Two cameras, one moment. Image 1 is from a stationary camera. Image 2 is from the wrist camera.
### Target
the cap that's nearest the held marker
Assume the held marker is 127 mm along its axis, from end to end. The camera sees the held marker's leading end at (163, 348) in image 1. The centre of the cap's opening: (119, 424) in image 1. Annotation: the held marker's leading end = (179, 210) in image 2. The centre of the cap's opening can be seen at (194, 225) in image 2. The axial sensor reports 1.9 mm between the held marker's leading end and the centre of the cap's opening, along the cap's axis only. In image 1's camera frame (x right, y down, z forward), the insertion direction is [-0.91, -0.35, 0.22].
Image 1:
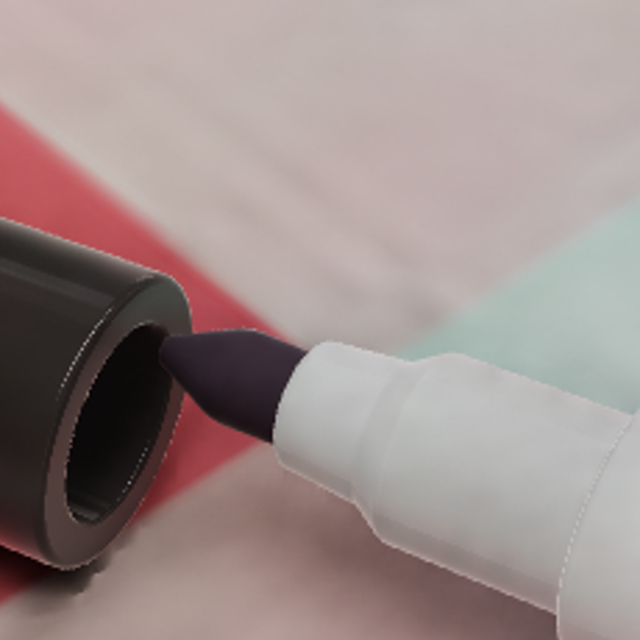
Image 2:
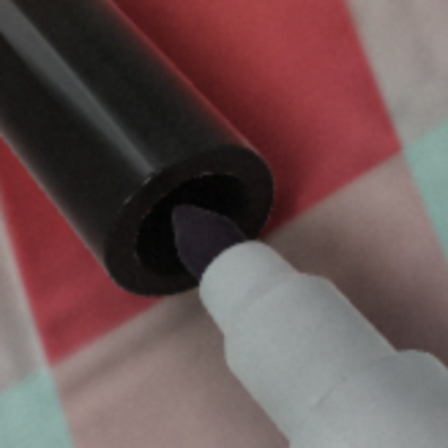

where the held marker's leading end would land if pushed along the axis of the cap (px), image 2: (167, 195)
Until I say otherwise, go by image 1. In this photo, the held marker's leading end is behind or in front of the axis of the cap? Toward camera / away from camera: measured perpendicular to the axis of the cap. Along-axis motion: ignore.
in front
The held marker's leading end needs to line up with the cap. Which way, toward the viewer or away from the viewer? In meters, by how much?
0.0029 m away
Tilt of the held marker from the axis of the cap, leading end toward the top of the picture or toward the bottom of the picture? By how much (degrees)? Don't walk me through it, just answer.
0.3° up
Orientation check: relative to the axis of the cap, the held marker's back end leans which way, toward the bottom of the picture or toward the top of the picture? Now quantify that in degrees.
0.3° down
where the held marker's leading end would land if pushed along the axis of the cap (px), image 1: (131, 335)
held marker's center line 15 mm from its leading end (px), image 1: (421, 448)
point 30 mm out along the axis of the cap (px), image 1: (633, 622)
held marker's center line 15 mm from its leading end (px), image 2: (282, 326)
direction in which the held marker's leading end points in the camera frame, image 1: [-0.91, -0.36, 0.21]
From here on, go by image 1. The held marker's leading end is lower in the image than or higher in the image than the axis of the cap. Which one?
higher
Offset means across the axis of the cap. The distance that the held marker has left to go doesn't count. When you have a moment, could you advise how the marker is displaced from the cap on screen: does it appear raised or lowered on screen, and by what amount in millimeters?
Raised, 4.5 mm
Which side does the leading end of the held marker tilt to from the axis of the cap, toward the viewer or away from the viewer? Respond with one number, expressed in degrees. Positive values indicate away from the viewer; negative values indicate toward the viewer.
-0.8
